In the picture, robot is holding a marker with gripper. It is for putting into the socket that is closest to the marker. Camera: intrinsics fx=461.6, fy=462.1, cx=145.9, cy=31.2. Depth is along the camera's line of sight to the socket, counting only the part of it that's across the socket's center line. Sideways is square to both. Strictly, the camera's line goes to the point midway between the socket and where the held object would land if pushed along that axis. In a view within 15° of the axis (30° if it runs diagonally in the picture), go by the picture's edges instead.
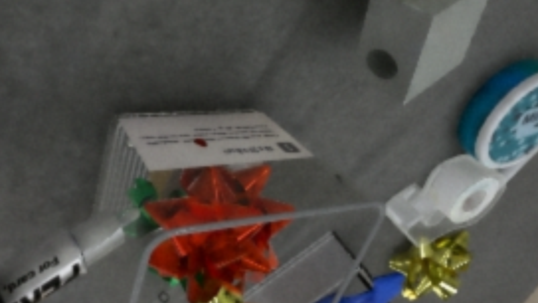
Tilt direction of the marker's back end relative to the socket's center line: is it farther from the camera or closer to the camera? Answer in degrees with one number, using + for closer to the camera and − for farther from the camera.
4.6
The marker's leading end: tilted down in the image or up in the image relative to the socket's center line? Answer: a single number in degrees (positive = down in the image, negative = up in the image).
1.0
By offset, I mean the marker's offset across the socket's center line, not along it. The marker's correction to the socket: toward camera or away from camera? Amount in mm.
Away from camera, 4.7 mm.
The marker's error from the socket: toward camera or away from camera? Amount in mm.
Toward camera, 4.7 mm.
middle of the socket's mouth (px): (381,64)
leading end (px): (139,210)
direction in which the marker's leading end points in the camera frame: [0.82, -0.32, 0.48]
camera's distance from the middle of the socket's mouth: 22.0 cm
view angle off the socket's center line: 43.7°
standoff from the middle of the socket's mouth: 122.6 mm
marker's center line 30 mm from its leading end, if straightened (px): (49,268)
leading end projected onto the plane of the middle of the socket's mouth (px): (384,54)
